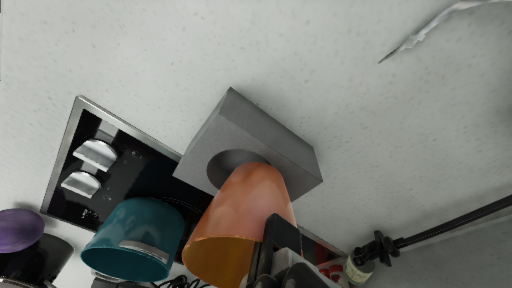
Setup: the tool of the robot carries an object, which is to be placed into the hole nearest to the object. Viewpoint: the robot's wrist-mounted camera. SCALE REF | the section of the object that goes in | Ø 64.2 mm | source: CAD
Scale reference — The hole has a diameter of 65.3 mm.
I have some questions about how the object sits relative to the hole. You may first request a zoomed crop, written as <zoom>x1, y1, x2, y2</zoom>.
<zoom>140, 90, 330, 280</zoom>
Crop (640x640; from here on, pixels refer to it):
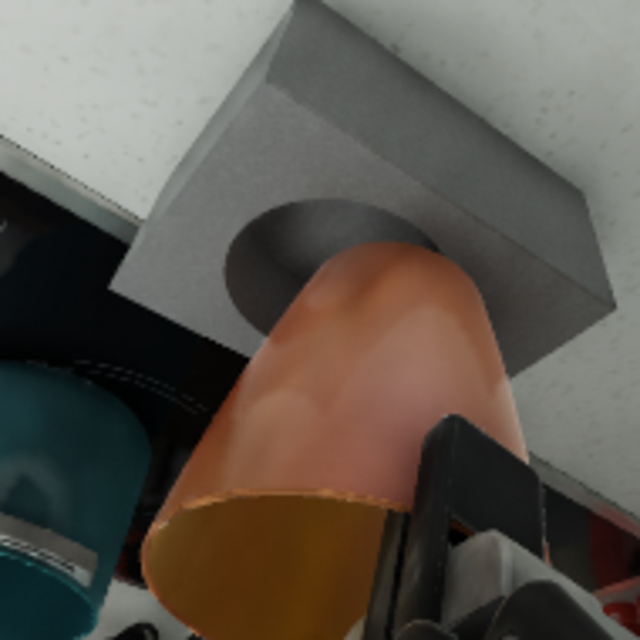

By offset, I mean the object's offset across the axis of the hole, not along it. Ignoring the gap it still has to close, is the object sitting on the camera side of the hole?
No

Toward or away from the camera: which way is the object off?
Away from the camera

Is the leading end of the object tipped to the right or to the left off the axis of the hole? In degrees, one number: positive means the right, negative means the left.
5

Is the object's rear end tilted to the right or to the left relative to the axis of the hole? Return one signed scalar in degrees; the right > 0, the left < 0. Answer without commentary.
-5

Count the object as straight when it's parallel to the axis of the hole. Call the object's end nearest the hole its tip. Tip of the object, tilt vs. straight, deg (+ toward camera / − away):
-2°

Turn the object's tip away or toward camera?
toward
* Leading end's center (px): (395, 306)
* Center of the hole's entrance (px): (337, 287)
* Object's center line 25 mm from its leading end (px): (383, 377)
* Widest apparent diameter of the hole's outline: 229 px
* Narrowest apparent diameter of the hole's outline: 160 px
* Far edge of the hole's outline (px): (332, 359)
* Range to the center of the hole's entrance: 19.0 cm
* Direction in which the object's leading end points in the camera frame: [0.13, -0.57, 0.81]
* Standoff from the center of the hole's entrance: 2.5 mm
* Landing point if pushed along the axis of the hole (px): (396, 300)
